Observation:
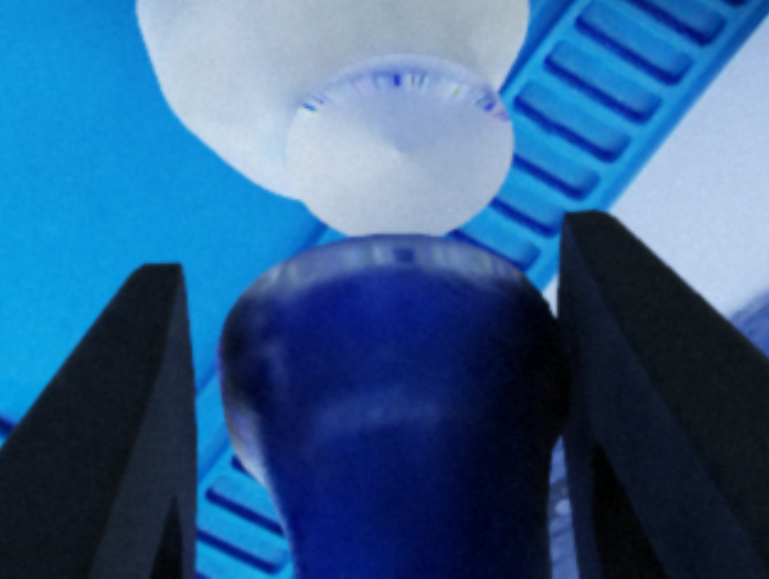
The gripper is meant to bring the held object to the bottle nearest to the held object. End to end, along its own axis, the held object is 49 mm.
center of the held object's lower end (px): (386, 347)
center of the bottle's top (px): (398, 153)
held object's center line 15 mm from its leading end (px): (414, 531)
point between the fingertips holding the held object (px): (373, 309)
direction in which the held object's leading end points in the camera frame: [-0.06, -0.55, 0.83]
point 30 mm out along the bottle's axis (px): (458, 384)
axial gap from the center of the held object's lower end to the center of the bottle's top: 21 mm
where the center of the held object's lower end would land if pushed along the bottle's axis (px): (354, 189)
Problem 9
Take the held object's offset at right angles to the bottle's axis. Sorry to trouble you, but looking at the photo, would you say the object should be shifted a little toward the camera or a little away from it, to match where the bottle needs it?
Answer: toward
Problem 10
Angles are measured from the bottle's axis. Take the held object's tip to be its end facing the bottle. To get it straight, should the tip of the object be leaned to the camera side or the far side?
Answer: Lean it 11° to the far side.
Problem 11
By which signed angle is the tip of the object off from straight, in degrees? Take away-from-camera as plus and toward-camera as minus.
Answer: -11°
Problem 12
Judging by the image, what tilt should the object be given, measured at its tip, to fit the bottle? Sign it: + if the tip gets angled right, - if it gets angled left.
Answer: -2°
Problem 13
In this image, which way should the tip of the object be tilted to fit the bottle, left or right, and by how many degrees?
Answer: Left, 2 degrees
